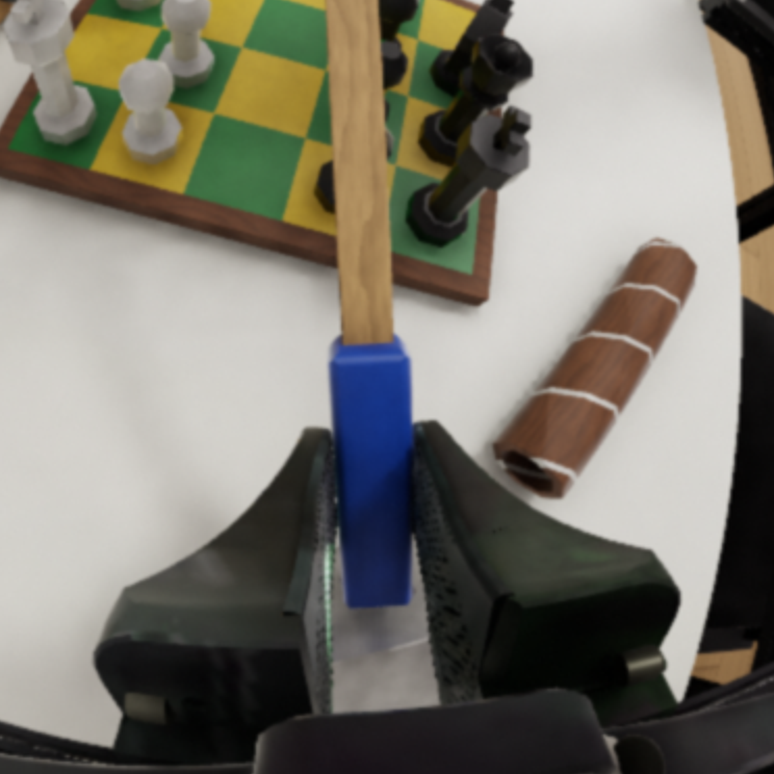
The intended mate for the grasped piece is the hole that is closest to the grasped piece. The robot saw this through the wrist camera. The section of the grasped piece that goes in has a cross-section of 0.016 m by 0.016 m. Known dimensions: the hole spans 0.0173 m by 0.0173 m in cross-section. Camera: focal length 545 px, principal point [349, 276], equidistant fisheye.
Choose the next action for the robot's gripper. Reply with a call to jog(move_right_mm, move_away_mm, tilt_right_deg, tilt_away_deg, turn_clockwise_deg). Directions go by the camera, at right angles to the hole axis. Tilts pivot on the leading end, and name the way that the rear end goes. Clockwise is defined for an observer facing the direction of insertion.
jog(0.1, 8.1, 1, -1, -16)
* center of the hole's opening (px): [377, 585]
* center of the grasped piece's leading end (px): [376, 592]
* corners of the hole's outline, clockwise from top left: [336, 572], [396, 559], [420, 597], [355, 614]
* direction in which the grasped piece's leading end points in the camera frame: [0.05, 0.99, 0.16]
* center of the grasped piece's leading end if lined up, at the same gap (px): [377, 571]
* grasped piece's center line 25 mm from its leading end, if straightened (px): [375, 512]
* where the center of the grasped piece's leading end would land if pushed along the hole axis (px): [377, 606]
